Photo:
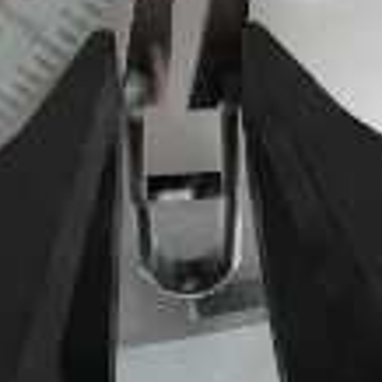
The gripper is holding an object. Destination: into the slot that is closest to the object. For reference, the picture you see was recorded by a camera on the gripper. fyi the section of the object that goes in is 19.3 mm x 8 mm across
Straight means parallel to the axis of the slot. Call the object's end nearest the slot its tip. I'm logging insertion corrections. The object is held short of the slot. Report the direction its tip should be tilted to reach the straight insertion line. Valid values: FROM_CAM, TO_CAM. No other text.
TO_CAM
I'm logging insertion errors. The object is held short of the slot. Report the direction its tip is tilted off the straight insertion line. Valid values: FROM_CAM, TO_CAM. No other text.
FROM_CAM
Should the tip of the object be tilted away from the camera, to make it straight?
No
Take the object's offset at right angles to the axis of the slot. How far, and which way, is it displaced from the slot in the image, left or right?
8.8 mm left
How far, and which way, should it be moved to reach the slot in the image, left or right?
8.8 mm right
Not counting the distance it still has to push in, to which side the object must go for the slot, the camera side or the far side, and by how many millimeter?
To the camera side, 4.5 mm.
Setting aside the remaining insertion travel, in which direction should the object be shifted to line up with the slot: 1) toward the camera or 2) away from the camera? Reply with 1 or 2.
1
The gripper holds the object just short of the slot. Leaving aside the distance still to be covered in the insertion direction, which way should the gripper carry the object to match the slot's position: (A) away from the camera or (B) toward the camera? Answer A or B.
B
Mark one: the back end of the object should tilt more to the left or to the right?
left
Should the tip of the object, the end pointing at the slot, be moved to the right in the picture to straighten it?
Yes
